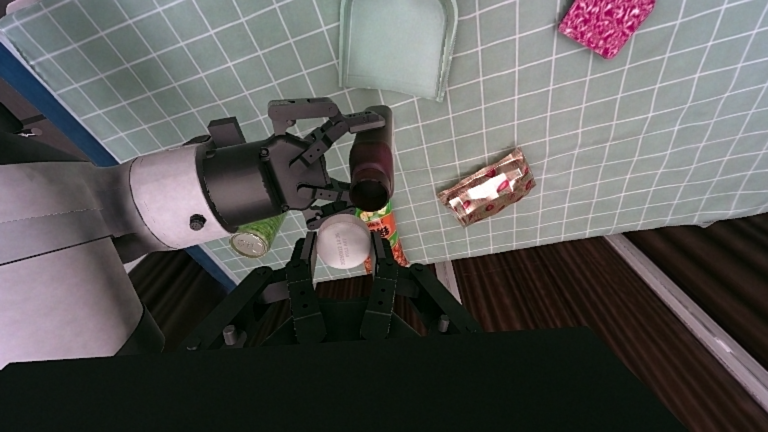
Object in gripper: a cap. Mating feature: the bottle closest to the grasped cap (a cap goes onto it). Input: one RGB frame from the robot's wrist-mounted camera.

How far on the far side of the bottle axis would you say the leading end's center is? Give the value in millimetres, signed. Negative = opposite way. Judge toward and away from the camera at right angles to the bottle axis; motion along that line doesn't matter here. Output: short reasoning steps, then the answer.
Leading end at (344,236), bottle at (369,196)
Gap along the axis ≈ 33.6 mm
Pushed straight on, it lands at (349,211)
Its miss has a component of 18.4 px further from the camera
Scale that way ≈ 0.92 px/mm
Offset = 18.4 / 0.92 = 20.0 mm
Answer: 20.0
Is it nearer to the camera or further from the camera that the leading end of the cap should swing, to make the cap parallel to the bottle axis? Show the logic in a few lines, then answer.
Leading end at (344,236)
10 mm back along its center line: (344,243)
If it were straight, that would be at (342,245)
The difference has a component of 1.9 px nearer to the camera
At about 0.93 px/mm, that's 1.9 / 0.93 = 2.0 mm
Its rear end leans asin(2.0 / 10) = 12° that way, so its leading end points further from the camera
Answer: nearer
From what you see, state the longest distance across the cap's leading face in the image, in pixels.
53
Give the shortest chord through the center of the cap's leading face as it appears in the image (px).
44
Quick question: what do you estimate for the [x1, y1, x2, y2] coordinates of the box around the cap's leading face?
[317, 213, 370, 258]
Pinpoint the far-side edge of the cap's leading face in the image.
(341,258)
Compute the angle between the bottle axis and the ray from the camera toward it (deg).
34
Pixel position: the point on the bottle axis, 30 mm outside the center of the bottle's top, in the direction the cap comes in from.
(366,217)
